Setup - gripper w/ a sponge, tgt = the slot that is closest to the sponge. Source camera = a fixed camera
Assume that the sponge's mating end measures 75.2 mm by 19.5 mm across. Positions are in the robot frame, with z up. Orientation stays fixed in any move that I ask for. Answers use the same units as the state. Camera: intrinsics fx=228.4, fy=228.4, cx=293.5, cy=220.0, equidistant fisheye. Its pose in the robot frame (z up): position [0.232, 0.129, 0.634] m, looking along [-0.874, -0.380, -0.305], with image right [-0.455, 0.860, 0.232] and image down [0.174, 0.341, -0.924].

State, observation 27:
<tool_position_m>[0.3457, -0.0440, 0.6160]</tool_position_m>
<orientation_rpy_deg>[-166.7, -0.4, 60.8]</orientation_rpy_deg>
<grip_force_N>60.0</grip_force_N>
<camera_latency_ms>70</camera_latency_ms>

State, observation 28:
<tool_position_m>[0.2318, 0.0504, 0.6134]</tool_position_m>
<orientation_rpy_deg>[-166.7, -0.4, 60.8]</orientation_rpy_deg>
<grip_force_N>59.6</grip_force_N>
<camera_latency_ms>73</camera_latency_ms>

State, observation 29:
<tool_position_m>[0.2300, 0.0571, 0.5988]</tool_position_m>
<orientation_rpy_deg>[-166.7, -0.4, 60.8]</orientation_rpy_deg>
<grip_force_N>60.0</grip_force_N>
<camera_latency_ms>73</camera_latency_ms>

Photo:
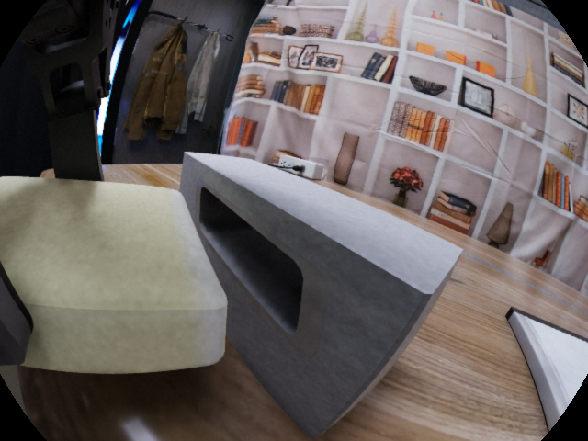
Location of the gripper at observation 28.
[0.2318, 0.0504, 0.6134]
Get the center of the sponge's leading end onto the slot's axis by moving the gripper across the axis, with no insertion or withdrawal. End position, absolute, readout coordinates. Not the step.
[0.2288, 0.0542, 0.5983]
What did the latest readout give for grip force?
60.0 N
